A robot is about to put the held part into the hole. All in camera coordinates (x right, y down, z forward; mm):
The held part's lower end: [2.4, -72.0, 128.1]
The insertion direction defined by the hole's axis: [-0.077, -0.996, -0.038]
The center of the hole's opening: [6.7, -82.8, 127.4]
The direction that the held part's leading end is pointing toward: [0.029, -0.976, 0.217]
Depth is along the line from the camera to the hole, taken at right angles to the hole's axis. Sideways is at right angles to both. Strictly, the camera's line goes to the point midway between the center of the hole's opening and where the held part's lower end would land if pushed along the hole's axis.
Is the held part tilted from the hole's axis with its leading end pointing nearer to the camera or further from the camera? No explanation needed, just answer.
Further

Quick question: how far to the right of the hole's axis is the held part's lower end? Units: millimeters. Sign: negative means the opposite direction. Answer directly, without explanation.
-5.1

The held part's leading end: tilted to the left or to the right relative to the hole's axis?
Right
